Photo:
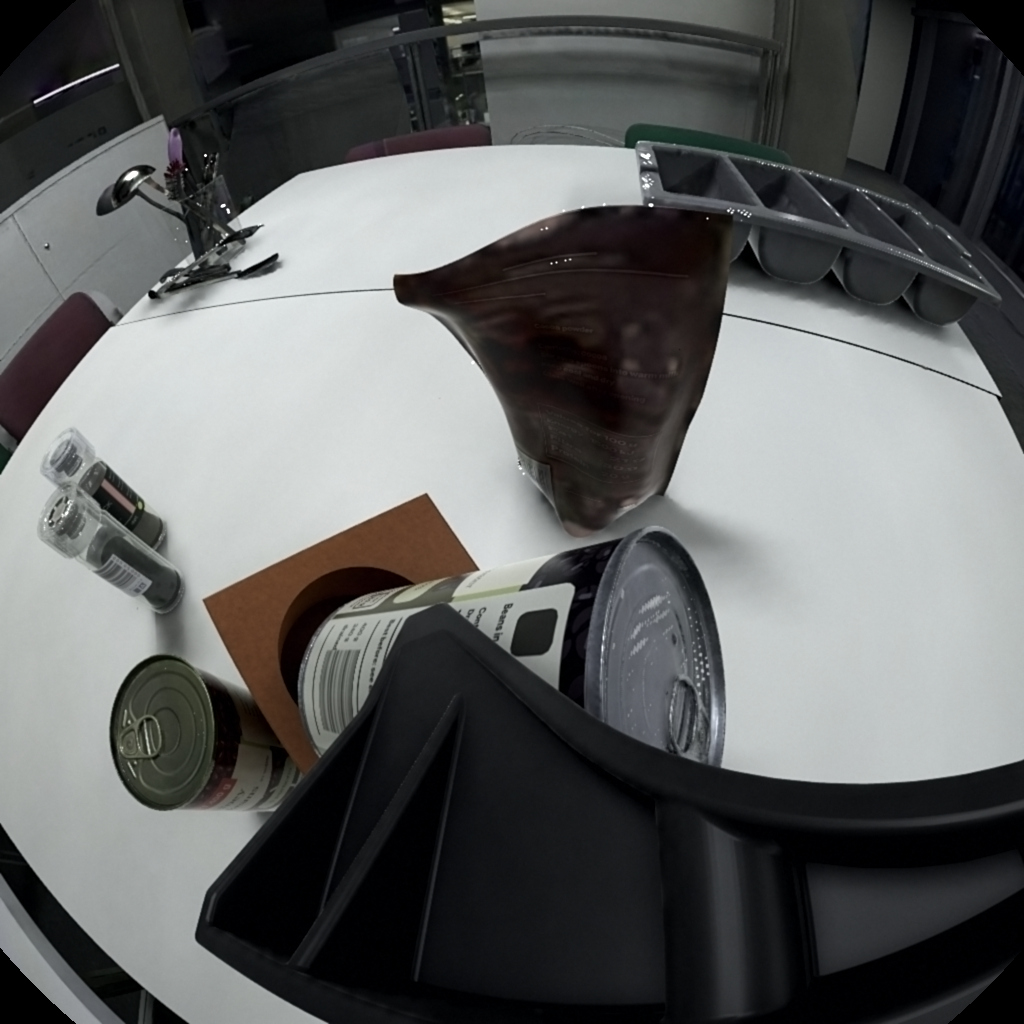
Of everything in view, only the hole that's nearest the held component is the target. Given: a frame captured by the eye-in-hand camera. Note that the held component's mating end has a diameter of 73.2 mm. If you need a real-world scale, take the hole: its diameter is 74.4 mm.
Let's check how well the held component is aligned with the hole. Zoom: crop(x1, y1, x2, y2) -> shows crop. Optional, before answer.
crop(120, 420, 710, 1010)
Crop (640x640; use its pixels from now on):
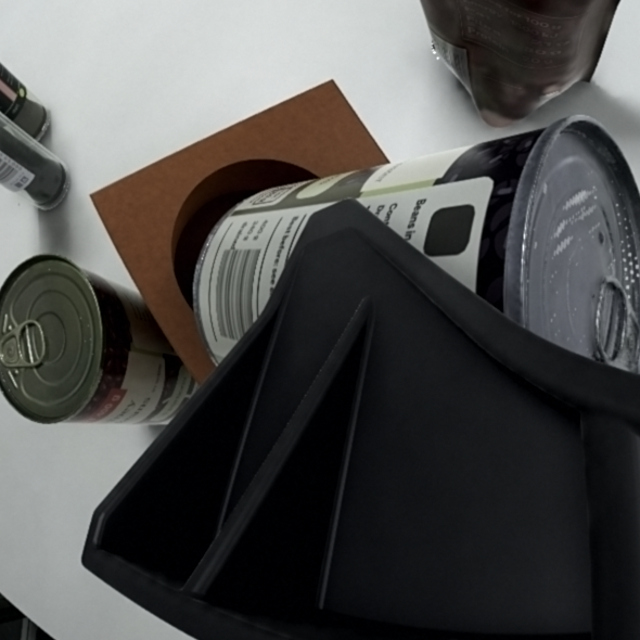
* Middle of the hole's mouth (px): (270, 251)
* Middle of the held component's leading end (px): (290, 296)
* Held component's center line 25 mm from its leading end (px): (339, 299)
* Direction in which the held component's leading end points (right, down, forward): [-0.77, 0.24, 0.59]
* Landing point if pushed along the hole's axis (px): (281, 301)
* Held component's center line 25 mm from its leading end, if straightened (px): (306, 285)
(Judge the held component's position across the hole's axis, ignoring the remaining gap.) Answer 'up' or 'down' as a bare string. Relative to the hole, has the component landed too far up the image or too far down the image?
down
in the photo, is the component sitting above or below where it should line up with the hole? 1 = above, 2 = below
2
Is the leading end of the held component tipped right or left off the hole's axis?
Left
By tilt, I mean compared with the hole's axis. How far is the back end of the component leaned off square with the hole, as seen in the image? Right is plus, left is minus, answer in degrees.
25°
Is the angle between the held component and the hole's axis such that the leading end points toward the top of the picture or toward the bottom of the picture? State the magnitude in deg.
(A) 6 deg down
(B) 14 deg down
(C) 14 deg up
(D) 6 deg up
D
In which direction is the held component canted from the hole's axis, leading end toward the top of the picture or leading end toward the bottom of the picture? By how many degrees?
6 deg up
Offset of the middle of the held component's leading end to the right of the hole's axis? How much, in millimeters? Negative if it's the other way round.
+5.8
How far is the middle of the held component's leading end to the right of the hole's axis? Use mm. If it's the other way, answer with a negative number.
+5.8
